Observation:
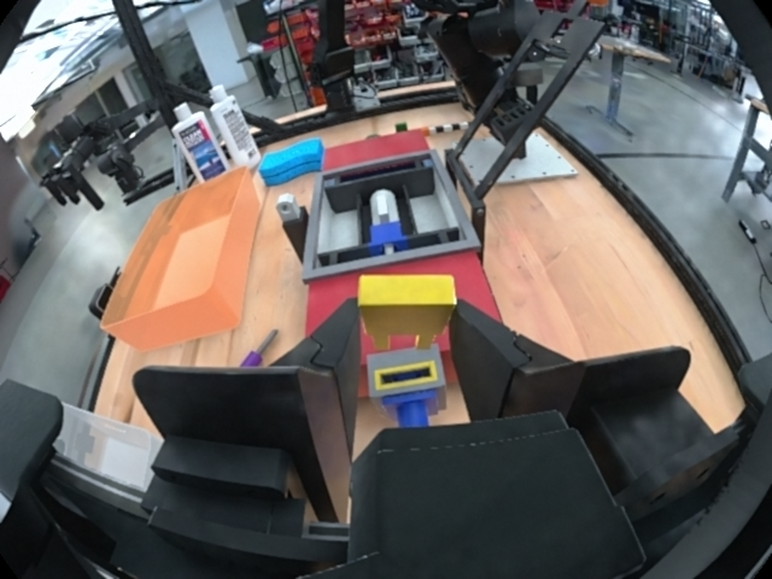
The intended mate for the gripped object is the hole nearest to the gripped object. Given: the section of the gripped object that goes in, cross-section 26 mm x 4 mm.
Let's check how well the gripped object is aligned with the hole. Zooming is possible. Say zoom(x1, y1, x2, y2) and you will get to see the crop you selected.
zoom(330, 210, 520, 400)
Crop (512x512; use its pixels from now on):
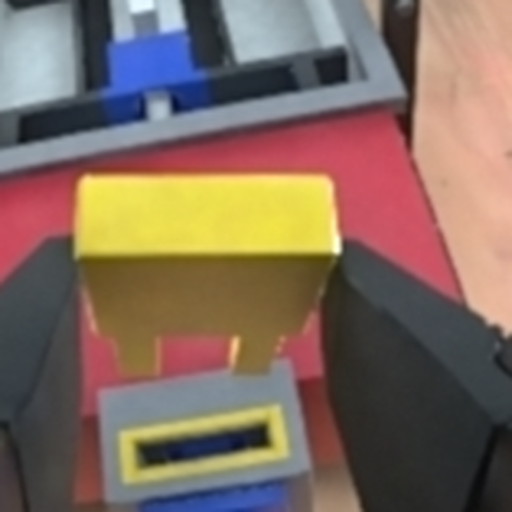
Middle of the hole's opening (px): (202, 444)
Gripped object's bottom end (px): (194, 372)
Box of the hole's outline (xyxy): [133, 418, 274, 470]
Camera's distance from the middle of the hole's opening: 18.0 cm
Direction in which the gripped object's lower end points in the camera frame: [0.02, 0.47, 0.88]
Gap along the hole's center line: 28.0 mm
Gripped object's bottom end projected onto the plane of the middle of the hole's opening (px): (212, 435)
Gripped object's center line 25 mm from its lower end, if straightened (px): (172, 297)

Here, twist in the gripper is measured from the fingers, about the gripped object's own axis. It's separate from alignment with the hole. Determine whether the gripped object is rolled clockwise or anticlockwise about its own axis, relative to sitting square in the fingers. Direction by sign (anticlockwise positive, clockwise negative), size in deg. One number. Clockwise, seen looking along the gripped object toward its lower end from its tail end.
-2

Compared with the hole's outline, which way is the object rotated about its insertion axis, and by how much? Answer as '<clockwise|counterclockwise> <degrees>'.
clockwise 7

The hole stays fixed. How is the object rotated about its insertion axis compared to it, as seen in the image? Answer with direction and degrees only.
clockwise 7 degrees

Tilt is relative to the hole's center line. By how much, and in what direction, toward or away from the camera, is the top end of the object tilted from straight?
13° toward the camera

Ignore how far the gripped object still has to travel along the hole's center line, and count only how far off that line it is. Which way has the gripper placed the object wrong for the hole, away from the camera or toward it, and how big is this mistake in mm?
Away from the camera, 1.4 mm.

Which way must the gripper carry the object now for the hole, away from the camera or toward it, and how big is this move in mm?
Toward the camera, 1.4 mm.
